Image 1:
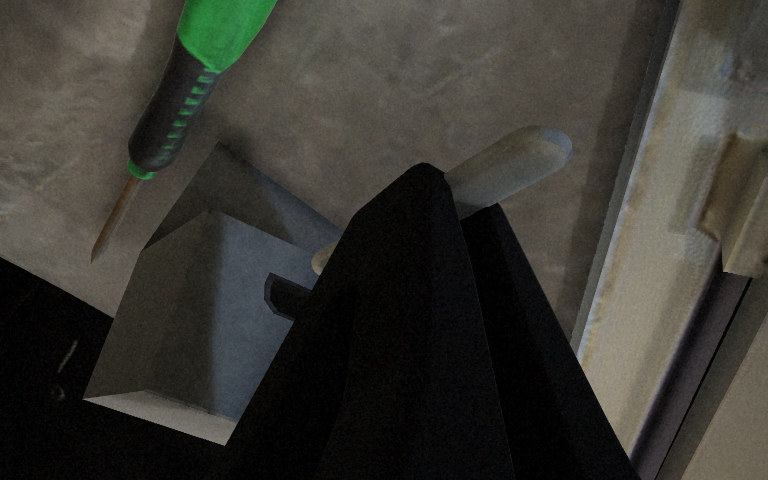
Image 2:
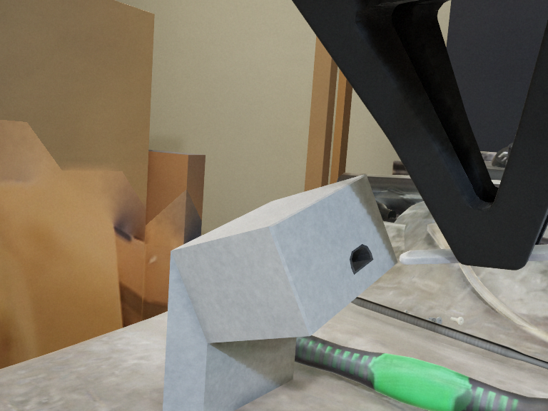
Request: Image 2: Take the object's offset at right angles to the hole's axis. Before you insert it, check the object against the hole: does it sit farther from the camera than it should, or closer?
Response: Farther
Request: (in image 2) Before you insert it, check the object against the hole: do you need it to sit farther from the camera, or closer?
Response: Closer
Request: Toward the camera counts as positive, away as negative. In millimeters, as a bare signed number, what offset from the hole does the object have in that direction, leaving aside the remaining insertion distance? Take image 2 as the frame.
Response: -2
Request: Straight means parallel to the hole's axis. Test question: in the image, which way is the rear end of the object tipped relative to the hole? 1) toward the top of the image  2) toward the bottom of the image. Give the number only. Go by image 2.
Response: 2
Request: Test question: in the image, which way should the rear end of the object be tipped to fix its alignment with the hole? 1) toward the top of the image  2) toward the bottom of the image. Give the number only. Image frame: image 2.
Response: 1
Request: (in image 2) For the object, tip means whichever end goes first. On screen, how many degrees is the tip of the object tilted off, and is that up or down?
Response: 7°, up
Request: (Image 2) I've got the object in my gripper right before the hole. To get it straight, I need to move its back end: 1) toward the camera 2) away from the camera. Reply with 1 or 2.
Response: 1
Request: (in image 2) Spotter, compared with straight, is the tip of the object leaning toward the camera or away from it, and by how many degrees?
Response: Toward the camera, 3°
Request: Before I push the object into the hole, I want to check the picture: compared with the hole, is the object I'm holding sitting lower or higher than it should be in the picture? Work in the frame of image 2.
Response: lower
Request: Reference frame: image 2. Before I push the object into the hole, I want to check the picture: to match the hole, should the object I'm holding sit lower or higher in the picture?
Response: higher
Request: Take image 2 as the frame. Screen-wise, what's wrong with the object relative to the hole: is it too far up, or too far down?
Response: It's too far down on the screen.
